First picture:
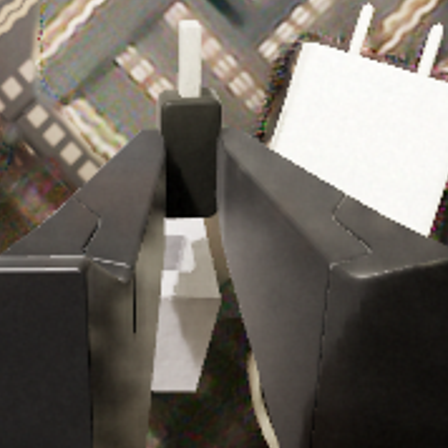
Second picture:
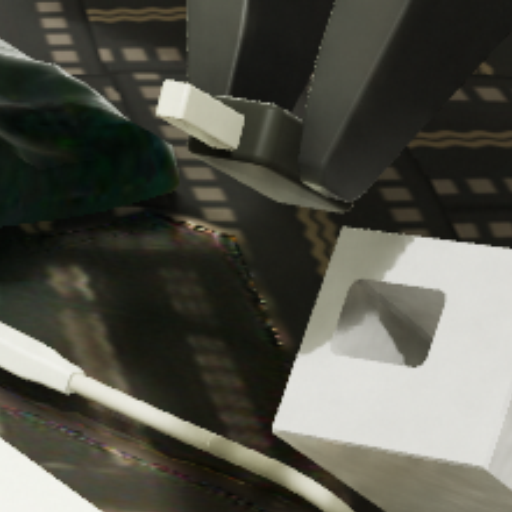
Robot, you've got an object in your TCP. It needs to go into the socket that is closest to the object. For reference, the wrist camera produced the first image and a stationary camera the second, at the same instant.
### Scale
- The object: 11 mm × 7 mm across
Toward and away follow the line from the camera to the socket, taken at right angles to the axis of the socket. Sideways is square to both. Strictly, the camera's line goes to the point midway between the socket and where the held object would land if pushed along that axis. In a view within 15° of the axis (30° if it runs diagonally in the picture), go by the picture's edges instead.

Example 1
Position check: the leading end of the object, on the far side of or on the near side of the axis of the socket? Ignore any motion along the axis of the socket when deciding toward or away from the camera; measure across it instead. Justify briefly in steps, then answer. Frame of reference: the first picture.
The first picture: leading end at (187, 210), socket at (160, 251)
The second picture: leading end at (322, 181), socket at (387, 322)
Let g be the gap along the axis, d the offset away from the first picture's camera, and s the offset to the right in the first picture
s ≈ 3.4 mm
In the first picture it looks 8.4 mm out along the axis: 0.7 g + 0.71 d - 0.01 s = 8.4
In the second picture it looks -8.0 mm across the axis (down is positive): 0.99 d + 0.16 s = -8.0
Solving: g = 20.8 mm, d = -8.6 mm
Final answer: near side
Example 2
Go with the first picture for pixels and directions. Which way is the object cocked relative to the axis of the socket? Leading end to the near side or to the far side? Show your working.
If it were straight, the object would be seen about 49° from end-on
It's seen about 57° from end-on
Its tail end leans 57 - 49 = 8° to the far side, so its leading end points to the near side
Final answer: near side
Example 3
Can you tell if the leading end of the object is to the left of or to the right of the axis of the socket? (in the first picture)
right
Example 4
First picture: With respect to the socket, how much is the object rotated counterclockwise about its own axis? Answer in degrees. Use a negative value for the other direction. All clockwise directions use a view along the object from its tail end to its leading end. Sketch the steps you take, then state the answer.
Across its leading end, its midline runs from (158, 211) to (215, 208)
Matched to the socket, that would run from (158, 211) to (215, 208)
So it's rolled about 0°
Final answer: 0
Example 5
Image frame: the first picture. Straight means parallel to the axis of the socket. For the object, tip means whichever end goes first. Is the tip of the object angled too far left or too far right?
Too far right
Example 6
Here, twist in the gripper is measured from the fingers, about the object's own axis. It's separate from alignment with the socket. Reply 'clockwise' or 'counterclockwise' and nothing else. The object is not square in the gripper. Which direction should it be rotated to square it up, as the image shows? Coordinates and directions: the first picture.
clockwise
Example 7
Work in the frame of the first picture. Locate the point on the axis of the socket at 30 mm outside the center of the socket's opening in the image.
(184, 141)
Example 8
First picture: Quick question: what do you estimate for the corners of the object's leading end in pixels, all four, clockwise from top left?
(156, 201), (211, 198), (219, 219), (161, 222)
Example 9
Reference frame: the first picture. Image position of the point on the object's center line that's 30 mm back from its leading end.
(189, 61)
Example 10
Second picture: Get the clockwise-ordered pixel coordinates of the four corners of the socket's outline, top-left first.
(353, 277), (449, 291), (423, 369), (326, 353)
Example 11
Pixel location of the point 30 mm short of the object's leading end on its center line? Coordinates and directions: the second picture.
(203, 112)
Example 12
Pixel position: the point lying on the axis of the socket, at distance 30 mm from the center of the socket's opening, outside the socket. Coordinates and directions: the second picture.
(262, 220)
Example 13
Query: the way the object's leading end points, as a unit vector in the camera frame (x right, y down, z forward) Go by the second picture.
[0.37, 0.17, 0.91]
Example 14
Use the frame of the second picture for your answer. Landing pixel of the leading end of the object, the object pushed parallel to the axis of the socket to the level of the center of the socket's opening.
(405, 252)
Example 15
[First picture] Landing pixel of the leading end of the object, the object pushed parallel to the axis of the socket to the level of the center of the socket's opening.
(169, 286)
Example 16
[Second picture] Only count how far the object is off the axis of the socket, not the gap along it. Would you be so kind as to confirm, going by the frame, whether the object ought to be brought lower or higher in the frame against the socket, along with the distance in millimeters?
Lower, 7.9 mm
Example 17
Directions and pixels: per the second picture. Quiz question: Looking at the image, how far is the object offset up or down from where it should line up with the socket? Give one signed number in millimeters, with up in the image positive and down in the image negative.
+7.9 mm
